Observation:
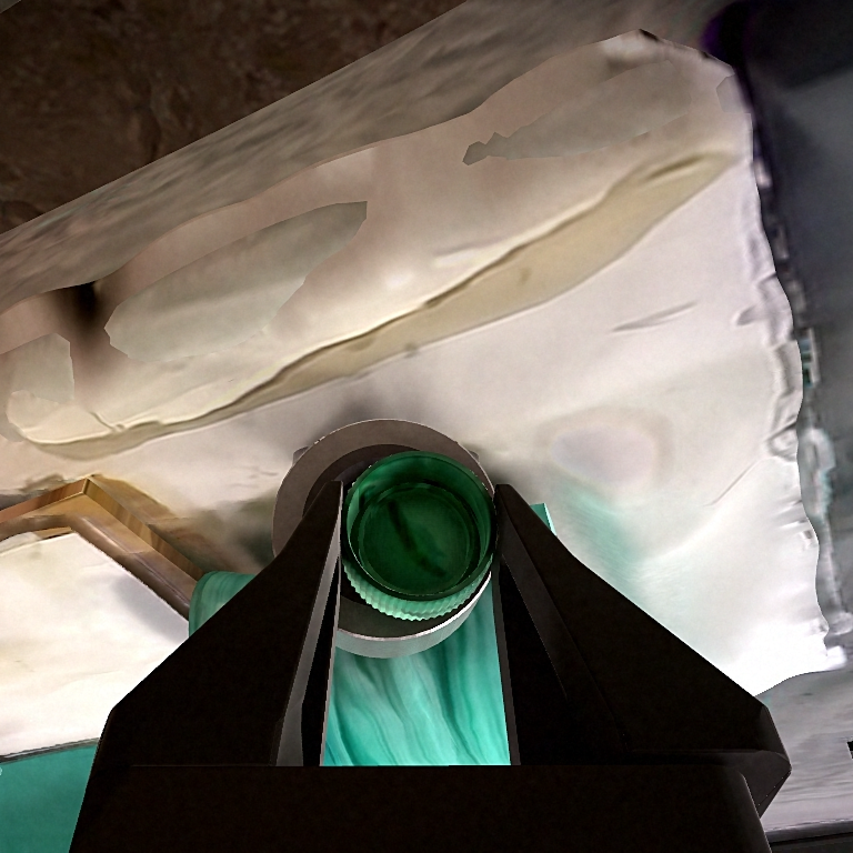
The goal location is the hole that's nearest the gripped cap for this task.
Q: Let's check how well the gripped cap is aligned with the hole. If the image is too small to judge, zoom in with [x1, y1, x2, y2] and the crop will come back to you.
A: [220, 370, 590, 740]
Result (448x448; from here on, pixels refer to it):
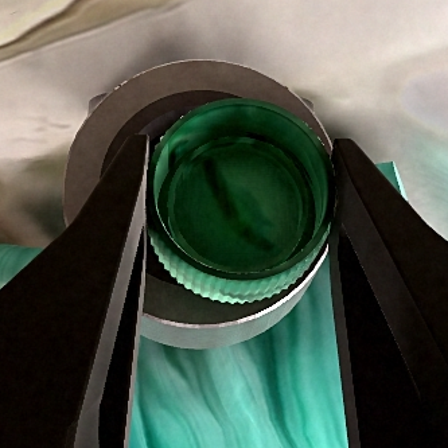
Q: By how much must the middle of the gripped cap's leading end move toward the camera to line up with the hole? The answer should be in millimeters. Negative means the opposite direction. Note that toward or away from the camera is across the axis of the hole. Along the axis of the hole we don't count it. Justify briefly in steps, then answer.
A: Leading end at (235,214), hole at (203,184)
Gap along the axis ≈ 13.4 mm
Pushed straight in, it lands at (232,233)
Its miss has a component of 45.4 px toward the camera
Scale that way ≈ 5.08 px/mm
Offset = 45.4 / 5.08 = 8.9 mm
So: -8.9
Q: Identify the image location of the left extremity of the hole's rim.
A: (117,175)
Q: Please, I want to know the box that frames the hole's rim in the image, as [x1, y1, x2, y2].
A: [116, 105, 287, 269]
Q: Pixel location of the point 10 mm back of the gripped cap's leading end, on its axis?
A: (239,198)
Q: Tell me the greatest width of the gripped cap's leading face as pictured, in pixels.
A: 179 px
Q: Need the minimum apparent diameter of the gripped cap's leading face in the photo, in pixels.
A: 173 px
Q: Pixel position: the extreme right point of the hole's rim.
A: (288,193)
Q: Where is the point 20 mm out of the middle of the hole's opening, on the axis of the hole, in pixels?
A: (204,150)
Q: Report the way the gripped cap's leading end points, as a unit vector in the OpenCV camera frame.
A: [-0.07, 0.41, 0.91]
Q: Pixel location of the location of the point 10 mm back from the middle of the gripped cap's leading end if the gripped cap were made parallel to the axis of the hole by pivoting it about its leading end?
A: (238,198)
